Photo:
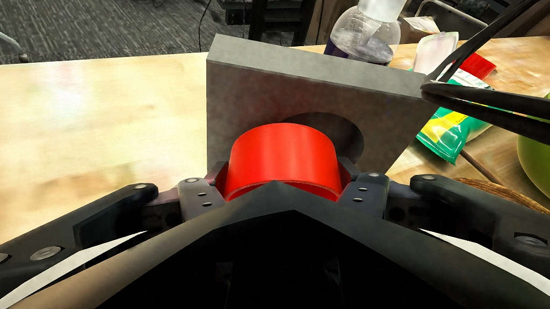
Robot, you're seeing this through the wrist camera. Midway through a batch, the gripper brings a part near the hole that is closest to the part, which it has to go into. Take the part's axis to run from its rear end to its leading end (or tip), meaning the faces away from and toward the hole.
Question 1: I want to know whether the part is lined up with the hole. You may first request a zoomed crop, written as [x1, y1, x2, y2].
[130, 40, 390, 300]
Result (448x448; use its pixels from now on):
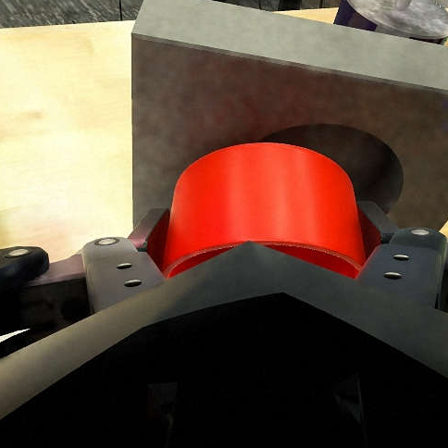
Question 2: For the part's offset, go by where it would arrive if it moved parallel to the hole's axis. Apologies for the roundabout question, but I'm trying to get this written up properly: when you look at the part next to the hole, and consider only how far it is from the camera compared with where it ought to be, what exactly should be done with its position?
Move it farther from the camera
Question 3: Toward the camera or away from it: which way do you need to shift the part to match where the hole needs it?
Away
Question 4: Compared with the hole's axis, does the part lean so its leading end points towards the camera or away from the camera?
towards
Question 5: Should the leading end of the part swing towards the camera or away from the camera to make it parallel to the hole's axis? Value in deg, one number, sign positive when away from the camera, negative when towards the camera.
9
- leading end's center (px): x=263, y=195
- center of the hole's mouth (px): x=313, y=191
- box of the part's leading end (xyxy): [176, 139, 350, 235]
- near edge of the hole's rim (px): x=314, y=123
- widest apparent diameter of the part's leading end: 175 px
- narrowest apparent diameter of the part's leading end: 96 px
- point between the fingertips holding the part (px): x=262, y=232
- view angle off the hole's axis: 48 degrees
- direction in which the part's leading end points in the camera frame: [0.01, -0.84, 0.54]
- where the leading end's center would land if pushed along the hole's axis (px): x=263, y=182
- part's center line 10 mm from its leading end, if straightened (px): x=263, y=217
